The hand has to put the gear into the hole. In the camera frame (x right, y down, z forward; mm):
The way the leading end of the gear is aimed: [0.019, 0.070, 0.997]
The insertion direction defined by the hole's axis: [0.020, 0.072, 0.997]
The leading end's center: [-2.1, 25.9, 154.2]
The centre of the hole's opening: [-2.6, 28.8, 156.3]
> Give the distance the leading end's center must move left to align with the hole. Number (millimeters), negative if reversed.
0.5
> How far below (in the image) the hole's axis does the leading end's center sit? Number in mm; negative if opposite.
-2.8
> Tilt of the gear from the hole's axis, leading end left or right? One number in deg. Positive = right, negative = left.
0
